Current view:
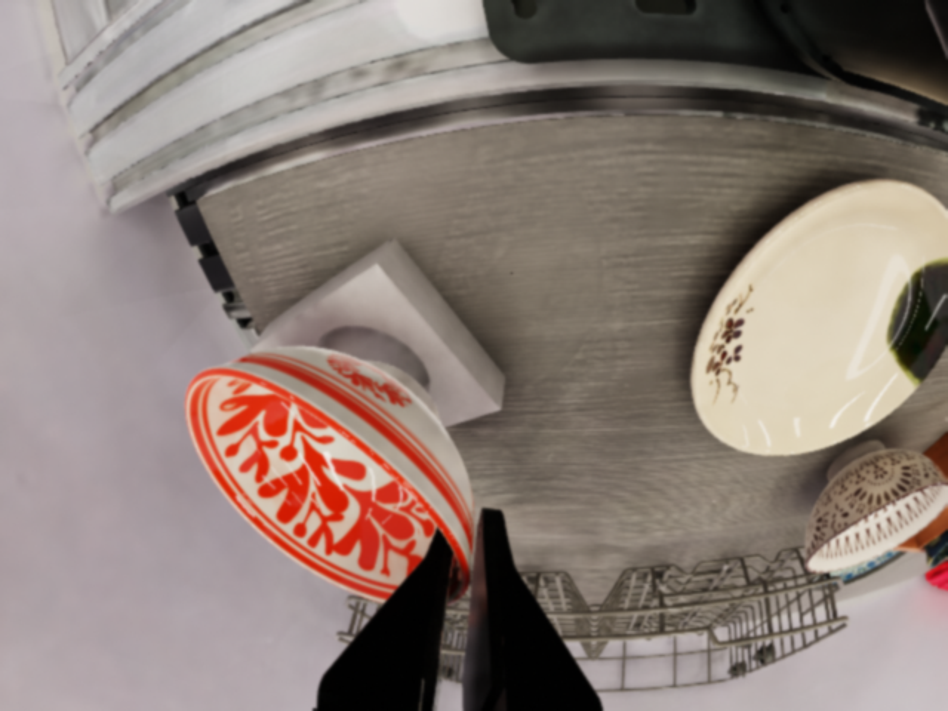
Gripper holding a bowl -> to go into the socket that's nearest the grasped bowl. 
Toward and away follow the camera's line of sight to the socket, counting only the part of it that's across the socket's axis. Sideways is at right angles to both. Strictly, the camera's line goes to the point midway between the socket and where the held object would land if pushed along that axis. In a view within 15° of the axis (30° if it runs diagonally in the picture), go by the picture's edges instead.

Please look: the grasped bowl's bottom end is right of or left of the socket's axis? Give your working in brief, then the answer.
Leading end at [389, 408], socket at [369, 374]
Gap along the axis ≈ 11.3 mm
Pushed straight in, it lands at [396, 389]
Its miss has a component of 30.0 px right
Scale that way ≈ 2.3 px/mm
Offset = 30.0 / 2.3 = 13.0 mm
So: right
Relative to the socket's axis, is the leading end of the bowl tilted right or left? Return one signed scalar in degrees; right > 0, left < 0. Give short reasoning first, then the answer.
Leading end at [389, 408]
50 mm back along its center line: [321, 494]
If it were straight, that would be at [352, 514]
The difference has a component of 35.4 px left
At about 2.87 px/mm, that's 35.4 / 2.87 = 12.3 mm
Its back end leans asin(12.3 / 50) = 14° that way, so its leading end points right
So: 14
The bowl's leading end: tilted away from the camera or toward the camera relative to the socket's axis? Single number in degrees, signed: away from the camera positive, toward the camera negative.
3
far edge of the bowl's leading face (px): [374, 439]
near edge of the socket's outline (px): [385, 332]
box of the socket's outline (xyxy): [313, 325, 429, 414]
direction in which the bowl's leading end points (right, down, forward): [0.34, -0.51, 0.79]
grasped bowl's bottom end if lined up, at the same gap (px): [361, 393]
